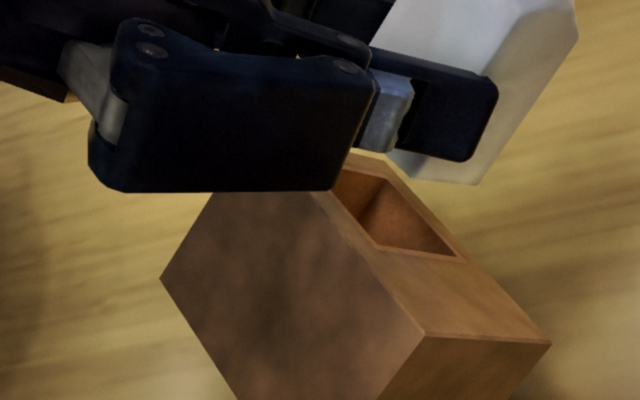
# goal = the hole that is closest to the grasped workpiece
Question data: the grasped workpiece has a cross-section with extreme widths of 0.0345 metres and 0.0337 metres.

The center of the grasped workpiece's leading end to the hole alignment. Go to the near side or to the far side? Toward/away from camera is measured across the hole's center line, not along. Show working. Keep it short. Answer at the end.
Leading end at [405, 147], hole at [382, 209]
Gap along the axis ≈ 16.4 mm
Pushed straight in, it lands at [373, 193]
Its miss has a component of 8.0 px to the far side
Scale that way ≈ 1.15 px/mm
Offset = 8.0 / 1.15 = 7.0 mm
Answer: near side

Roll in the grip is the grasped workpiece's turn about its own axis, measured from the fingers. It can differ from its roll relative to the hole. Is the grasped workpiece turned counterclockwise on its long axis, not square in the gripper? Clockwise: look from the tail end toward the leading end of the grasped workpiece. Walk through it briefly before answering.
Across its leading end, its midline runs from [366, 112] to [445, 184]
Square in the fingers, that would run from [386, 119] to [425, 178]
So it's rolled about 27° counterclockwise
Answer: yes

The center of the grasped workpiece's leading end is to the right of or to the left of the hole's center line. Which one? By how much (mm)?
4.7 mm left

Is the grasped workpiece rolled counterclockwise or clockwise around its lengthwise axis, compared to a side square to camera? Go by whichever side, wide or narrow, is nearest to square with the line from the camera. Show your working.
Across its leading end, its midline runs from [366, 112] to [445, 184]
Square to the camera, that would run from [353, 113] to [457, 180]
So it's rolled about 31° clockwise
Answer: clockwise

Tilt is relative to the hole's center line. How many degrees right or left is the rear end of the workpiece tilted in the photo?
2° left.

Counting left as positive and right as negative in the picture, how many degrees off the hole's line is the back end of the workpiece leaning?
2°

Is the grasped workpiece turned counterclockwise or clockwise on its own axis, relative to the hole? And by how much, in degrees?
6° counterclockwise

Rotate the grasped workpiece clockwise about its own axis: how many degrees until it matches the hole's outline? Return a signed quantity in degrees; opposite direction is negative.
6

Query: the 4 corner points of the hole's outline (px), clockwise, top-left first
[305, 160], [386, 178], [458, 257], [377, 244]

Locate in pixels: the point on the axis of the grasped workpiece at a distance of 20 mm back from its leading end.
[443, 87]

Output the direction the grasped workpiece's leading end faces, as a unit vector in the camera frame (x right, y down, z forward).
[-0.50, 0.79, 0.35]

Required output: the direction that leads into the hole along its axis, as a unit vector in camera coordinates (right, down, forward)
[-0.52, 0.78, 0.35]

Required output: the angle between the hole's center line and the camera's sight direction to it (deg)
71

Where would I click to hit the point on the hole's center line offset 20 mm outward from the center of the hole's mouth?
[422, 152]

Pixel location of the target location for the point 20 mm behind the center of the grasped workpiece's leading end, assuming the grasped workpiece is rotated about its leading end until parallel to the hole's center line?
[445, 89]
